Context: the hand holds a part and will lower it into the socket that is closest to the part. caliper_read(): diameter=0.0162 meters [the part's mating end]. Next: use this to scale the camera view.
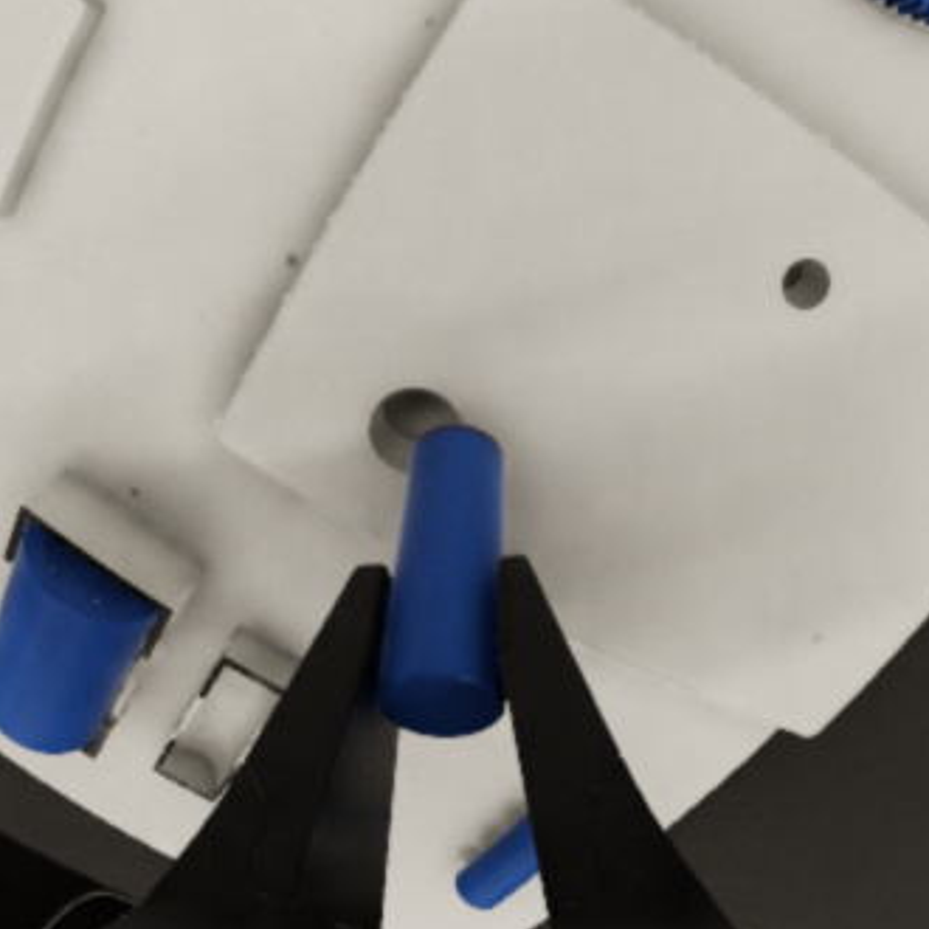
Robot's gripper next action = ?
Swing the part's rear end 5° left and 14° closer to the camera, pivoting on its leading end. Move the part 8 mm left and 1 mm closer to the camera. Then guide it straight in.
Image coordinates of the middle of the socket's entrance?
[415, 432]
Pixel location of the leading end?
[457, 459]
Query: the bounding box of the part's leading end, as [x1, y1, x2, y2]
[410, 422, 504, 493]
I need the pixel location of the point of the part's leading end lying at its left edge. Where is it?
[411, 449]
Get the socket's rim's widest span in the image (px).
95
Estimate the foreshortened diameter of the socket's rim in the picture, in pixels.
84
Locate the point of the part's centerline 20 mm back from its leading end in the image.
[451, 542]
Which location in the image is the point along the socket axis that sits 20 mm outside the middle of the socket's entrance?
[398, 483]
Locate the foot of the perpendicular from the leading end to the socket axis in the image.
[412, 443]
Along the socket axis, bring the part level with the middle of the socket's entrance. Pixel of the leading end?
[459, 448]
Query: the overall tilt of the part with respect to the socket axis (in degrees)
15
